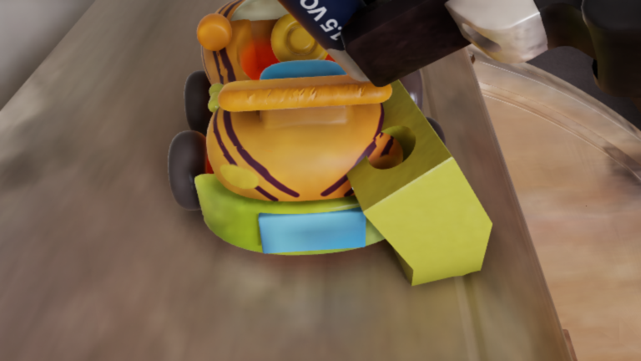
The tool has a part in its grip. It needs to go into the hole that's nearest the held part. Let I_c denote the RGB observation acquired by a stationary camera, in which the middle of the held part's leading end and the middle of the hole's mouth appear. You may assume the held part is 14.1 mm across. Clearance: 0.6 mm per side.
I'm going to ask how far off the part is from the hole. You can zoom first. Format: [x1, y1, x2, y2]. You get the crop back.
[240, 0, 530, 290]
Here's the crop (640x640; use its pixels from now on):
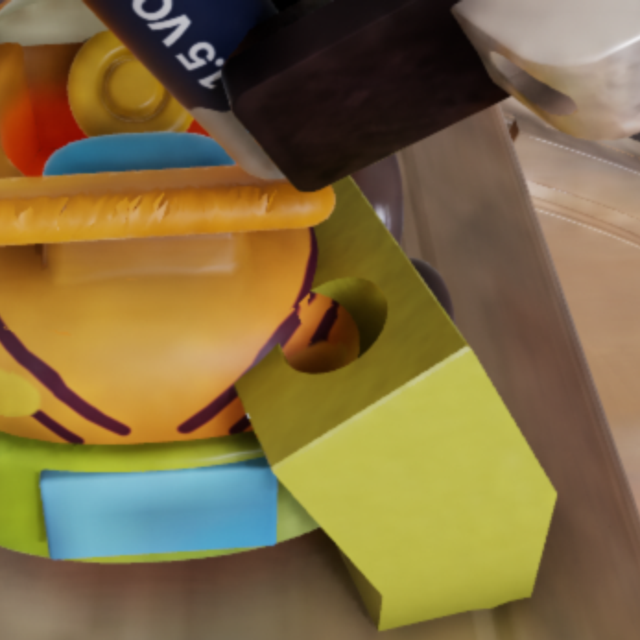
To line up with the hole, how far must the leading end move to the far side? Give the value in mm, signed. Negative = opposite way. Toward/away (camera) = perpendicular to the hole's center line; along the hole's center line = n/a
-7
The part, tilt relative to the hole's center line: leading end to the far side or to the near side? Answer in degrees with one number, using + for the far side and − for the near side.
17
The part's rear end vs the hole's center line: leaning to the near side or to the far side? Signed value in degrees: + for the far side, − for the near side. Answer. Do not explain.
-17
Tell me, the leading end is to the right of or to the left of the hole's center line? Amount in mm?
Right, 9 mm
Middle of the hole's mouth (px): (331,324)
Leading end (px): (289,131)
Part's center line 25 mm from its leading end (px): (191,13)
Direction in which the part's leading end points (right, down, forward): [0.47, 0.29, 0.83]
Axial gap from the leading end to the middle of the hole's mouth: 24 mm
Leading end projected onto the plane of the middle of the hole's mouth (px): (368,256)
